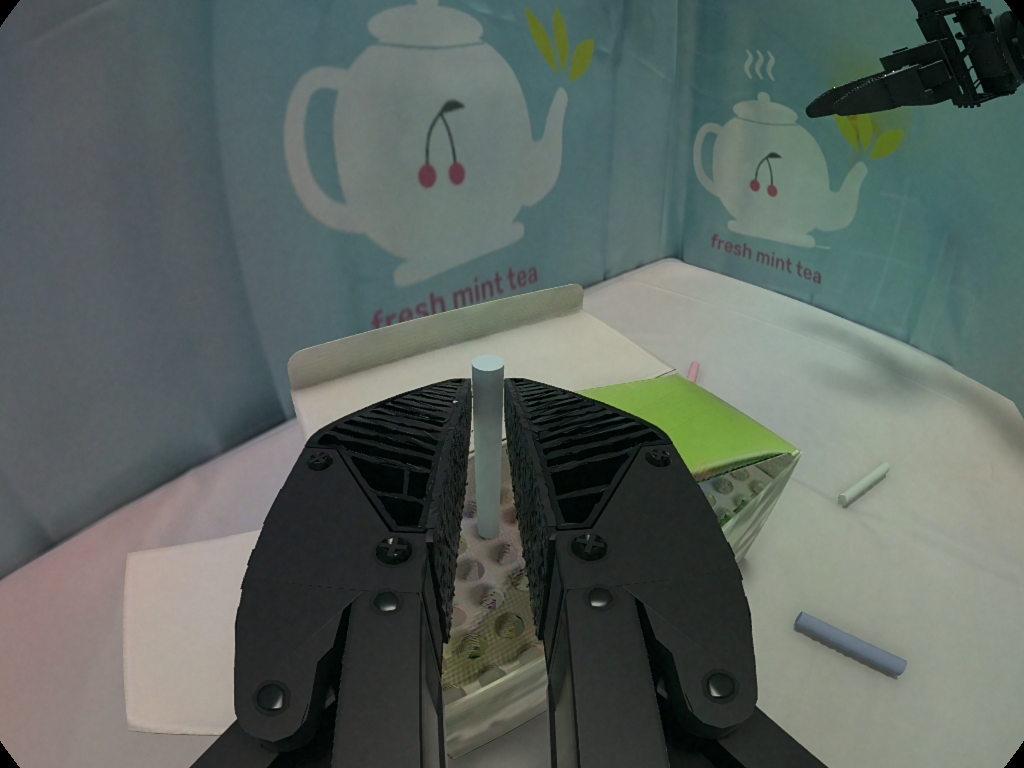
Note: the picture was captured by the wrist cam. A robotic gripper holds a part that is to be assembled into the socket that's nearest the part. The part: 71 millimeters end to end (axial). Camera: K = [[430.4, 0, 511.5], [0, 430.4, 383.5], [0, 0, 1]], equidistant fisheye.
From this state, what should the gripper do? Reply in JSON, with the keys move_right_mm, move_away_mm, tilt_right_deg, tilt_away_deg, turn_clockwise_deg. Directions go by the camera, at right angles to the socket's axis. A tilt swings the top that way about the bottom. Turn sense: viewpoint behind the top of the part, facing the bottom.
{"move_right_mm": -0.1, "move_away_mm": 0.2, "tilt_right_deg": -2, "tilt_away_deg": 0, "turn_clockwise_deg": 0}
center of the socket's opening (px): x=488, y=531
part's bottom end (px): x=488, y=530
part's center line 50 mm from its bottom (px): x=487, y=424
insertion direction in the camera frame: [0.00, 0.84, 0.54]
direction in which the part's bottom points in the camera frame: [-0.03, 0.84, 0.54]
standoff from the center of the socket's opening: 0.06 cm
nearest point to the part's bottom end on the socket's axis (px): x=488, y=530
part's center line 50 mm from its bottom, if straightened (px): x=483, y=423
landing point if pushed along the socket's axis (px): x=488, y=531
